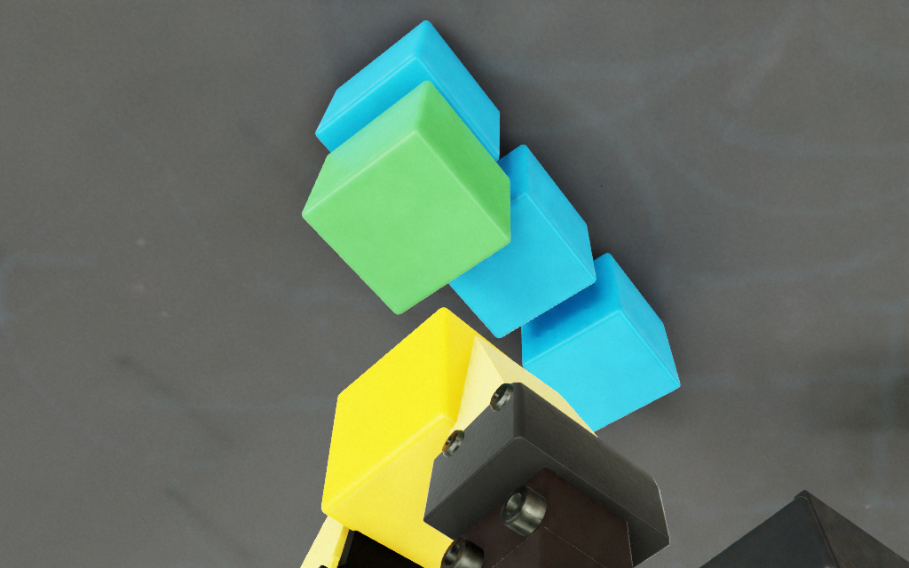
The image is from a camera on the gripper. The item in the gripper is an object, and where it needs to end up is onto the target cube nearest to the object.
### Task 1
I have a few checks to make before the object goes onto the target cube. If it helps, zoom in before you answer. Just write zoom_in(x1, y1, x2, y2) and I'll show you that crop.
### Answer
zoom_in(220, 88, 700, 568)
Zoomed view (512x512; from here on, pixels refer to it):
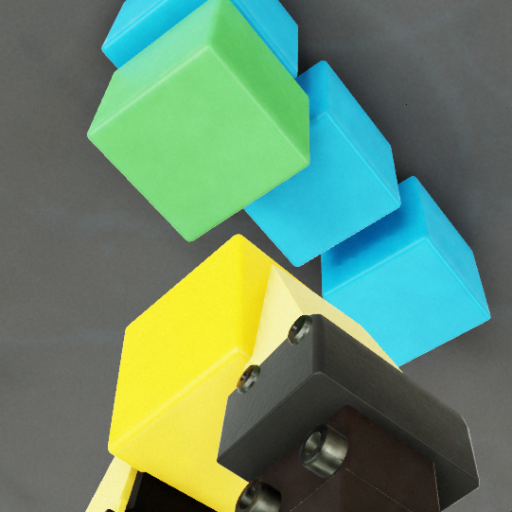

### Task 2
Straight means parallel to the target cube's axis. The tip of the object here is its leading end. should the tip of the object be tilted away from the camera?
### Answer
yes

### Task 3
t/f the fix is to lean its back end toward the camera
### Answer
true

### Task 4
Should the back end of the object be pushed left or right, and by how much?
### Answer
Left, 3.5°

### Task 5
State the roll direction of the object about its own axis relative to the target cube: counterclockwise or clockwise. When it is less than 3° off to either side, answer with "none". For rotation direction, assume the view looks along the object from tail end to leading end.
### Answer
counterclockwise

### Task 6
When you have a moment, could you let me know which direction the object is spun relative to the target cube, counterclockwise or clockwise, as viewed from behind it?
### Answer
Counterclockwise

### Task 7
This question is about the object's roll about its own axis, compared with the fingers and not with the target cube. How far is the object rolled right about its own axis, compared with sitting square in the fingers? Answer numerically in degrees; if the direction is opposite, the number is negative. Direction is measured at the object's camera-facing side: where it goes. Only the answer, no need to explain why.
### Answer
6.7

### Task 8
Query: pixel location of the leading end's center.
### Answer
[239, 325]

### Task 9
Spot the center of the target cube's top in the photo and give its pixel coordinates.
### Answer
[310, 194]

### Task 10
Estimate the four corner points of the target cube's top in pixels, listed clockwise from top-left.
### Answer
[216, 181], [327, 109], [404, 207], [295, 271]

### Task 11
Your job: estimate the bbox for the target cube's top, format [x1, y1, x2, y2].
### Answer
[216, 109, 404, 271]

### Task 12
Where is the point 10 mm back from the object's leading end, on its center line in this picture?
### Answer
[240, 362]

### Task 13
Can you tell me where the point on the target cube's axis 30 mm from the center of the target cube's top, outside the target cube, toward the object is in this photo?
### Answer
[311, 271]

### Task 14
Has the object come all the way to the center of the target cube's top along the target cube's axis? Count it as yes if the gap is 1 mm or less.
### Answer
no

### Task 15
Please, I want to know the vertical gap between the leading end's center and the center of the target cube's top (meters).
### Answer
0.0477 m

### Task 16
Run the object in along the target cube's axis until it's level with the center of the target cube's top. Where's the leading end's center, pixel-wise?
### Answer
[252, 192]

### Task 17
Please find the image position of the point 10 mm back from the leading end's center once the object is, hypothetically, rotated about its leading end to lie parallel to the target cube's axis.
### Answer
[236, 361]

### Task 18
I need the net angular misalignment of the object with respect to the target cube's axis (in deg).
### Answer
4.0°

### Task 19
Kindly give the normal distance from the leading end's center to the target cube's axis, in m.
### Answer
0.0132 m
